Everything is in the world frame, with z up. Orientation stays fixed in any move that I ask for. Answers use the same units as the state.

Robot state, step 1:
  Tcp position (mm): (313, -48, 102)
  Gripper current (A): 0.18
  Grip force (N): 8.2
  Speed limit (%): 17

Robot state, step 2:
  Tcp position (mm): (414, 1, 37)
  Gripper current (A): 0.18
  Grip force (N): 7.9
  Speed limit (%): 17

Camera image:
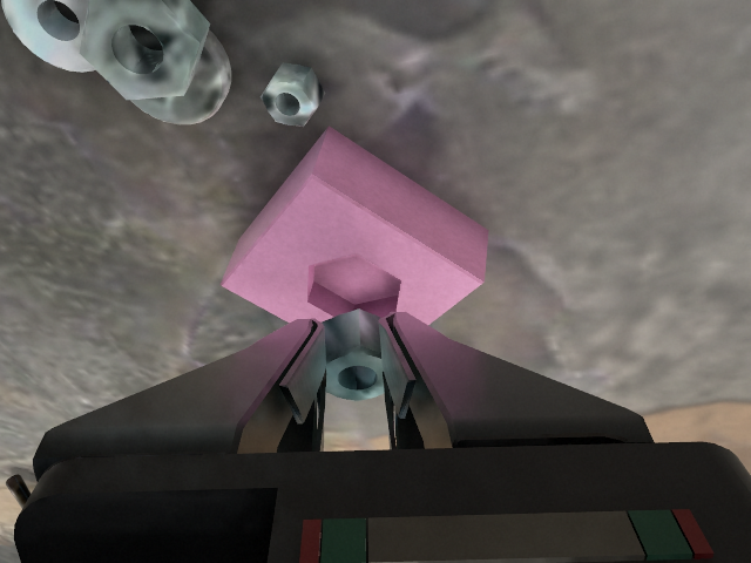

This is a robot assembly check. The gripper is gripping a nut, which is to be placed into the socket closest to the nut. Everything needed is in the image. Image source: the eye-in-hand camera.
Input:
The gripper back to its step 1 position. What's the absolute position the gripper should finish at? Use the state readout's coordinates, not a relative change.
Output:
(313, -48, 102)
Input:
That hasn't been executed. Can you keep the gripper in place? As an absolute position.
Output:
(414, 1, 37)
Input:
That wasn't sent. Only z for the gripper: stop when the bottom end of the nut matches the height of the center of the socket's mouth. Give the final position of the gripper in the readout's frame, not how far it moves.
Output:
(414, 1, 25)
